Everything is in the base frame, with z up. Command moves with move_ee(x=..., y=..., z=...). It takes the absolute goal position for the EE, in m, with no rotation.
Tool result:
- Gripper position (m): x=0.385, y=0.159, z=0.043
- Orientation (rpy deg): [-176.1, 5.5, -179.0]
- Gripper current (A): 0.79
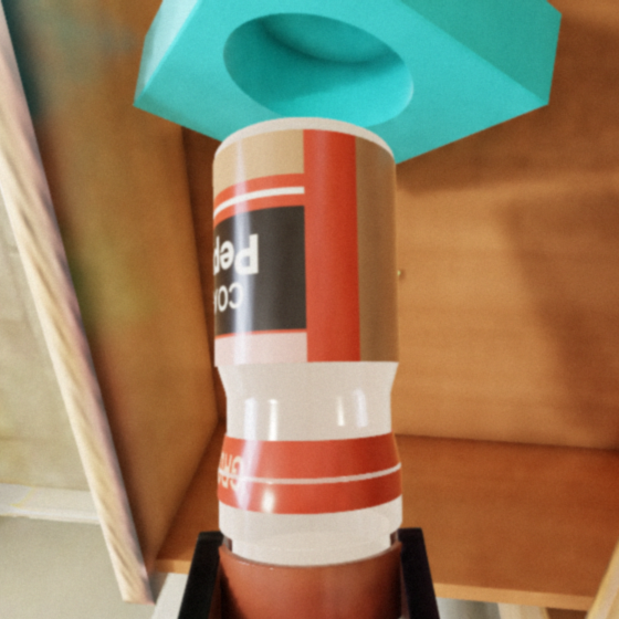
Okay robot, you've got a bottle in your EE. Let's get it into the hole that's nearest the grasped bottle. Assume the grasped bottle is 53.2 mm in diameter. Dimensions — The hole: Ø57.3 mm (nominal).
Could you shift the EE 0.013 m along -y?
move_ee(x=0.385, y=0.146, z=0.043)
